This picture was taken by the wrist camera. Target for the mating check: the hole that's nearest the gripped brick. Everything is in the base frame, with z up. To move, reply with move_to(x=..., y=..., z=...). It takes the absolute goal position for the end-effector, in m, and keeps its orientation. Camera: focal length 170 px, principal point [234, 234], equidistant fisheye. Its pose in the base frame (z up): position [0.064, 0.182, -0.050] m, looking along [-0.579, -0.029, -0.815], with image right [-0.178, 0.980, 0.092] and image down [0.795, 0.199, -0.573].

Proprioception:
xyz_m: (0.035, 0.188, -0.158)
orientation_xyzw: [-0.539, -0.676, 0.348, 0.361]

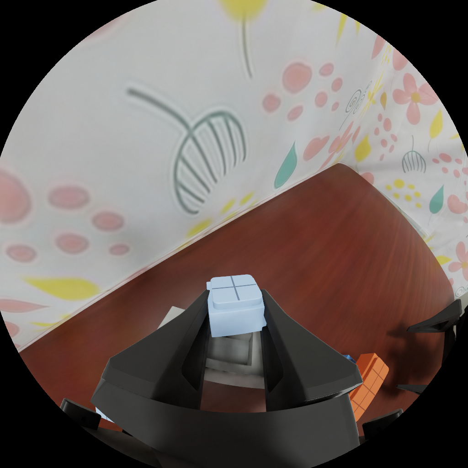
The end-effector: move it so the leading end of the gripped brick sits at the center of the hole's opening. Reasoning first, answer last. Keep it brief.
Now at (0.035, 0.188, -0.158)
Move by (0.018, 0.001, -0.012)
x: 0.035 + 0.018 = 0.053
y: 0.188 + 0.001 = 0.189
z: -0.158 - 0.012 = -0.170
Answer: move_to(x=0.053, y=0.189, z=-0.170)

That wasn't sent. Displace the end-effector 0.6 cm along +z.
move_to(x=0.035, y=0.188, z=-0.152)
